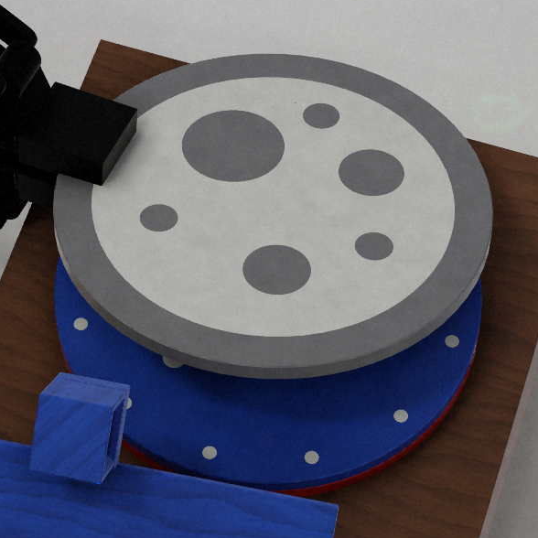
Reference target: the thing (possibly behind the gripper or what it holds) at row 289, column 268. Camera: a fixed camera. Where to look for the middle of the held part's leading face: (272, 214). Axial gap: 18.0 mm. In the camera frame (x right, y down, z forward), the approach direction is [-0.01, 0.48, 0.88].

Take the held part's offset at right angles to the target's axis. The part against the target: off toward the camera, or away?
away

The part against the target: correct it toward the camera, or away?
toward the camera

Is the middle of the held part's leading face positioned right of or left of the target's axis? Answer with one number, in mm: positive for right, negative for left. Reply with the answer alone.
0

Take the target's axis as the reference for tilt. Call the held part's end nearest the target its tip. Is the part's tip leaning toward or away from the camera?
It's leaning toward the camera.
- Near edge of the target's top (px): (259, 484)
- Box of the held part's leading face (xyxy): [55, 66, 491, 379]
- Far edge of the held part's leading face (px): (279, 66)
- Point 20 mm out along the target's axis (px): (270, 241)
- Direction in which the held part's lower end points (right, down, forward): [-0.01, 0.67, 0.74]
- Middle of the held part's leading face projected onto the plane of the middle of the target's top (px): (270, 257)
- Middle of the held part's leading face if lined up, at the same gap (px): (270, 246)
